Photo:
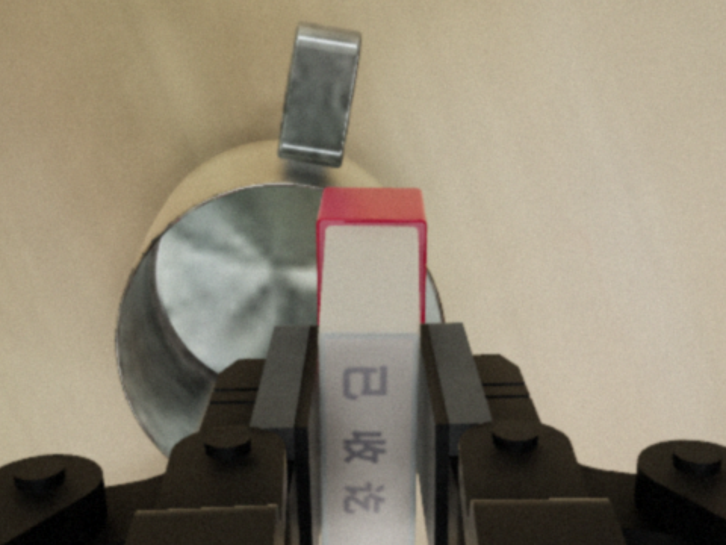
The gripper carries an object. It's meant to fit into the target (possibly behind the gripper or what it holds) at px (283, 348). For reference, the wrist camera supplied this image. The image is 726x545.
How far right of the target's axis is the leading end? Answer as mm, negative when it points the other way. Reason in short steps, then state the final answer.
Leading end at [372, 288], target at [283, 348]
Gap along the axis ≈ 3.6 mm
Pushed straight in, it lands at [370, 284]
Its miss has a component of 88.6 px right
Scale that way ≈ 5.34 px/mm
Offset = 88.6 / 5.34 = 16.6 mm
=> 16.6

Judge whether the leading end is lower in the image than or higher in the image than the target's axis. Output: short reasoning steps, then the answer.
Leading end at [372, 288], target at [283, 348]
Gap along the axis ≈ 3.6 mm
Pushed straight in, it lands at [370, 284]
Its miss has a component of 61.5 px up in the image
Scale that way ≈ 5.21 px/mm
Offset = 61.5 / 5.21 = 11.8 mm
=> Higher

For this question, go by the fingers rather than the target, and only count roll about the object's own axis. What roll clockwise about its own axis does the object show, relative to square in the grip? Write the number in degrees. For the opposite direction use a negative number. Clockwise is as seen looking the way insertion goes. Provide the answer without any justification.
1

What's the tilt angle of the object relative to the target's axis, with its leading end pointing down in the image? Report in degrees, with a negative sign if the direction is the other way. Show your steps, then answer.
Leading end at [372, 288]
50 mm back along its center line: [369, 402]
If it were straight, that would be at [401, 354]
The difference has a component of 47.9 px down in the image
At about 6.84 px/mm, that's 47.9 / 6.84 = 7.0 mm
Its back end leans asin(7.0 / 50) = 8° that way, so its leading end points up in the image
=> -8

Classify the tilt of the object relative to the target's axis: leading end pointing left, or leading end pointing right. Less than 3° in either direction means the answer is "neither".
Right

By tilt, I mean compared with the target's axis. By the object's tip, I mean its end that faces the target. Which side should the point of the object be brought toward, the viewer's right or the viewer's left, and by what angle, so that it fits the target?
The viewer's left, 5°
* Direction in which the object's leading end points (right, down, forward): [-0.03, -0.37, 0.93]
